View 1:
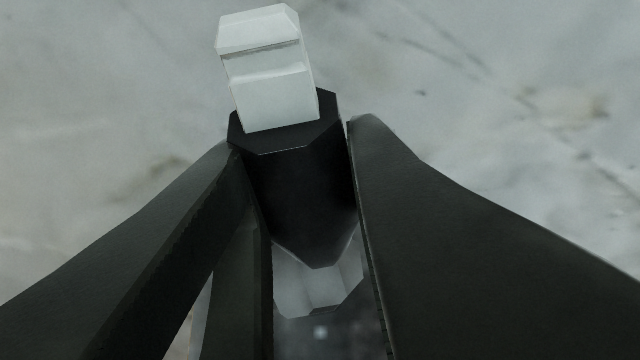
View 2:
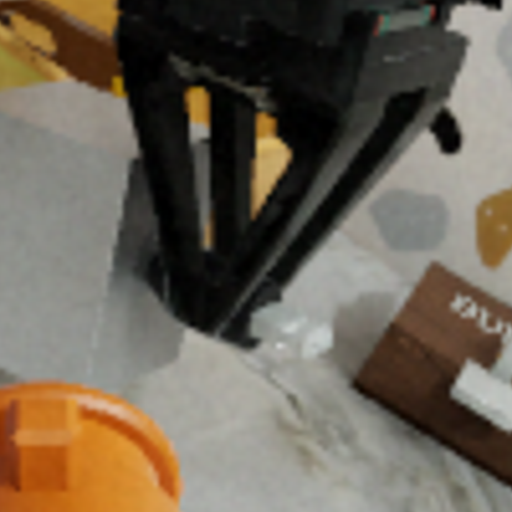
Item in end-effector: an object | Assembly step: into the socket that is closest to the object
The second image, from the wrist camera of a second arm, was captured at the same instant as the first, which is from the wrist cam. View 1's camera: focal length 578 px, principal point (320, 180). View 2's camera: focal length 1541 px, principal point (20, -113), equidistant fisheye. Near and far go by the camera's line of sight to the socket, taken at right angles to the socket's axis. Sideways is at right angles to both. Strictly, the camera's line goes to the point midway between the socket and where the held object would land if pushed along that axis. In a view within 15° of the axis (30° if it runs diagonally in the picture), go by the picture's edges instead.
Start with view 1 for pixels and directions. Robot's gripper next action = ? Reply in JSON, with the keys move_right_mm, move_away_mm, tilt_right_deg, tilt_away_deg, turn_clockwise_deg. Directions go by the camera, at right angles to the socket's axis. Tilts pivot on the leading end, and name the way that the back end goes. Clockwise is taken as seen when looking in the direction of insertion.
{"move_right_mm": -3.7, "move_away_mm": -2.2, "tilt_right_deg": -1, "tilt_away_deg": -2, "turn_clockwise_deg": 0}
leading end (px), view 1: (321, 250)
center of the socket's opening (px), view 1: (308, 269)
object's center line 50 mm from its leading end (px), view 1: (251, 13)
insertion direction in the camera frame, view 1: [0.20, 0.71, 0.68]
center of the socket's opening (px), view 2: (159, 253)
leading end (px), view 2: (154, 268)
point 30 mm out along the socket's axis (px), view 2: (259, 293)
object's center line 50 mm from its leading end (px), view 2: (323, 345)
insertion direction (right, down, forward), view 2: [-0.78, -0.21, 0.60]
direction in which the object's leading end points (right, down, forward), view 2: [-0.76, -0.25, 0.59]
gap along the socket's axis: 1 mm
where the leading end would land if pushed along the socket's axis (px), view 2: (150, 266)
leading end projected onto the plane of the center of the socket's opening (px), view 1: (323, 254)
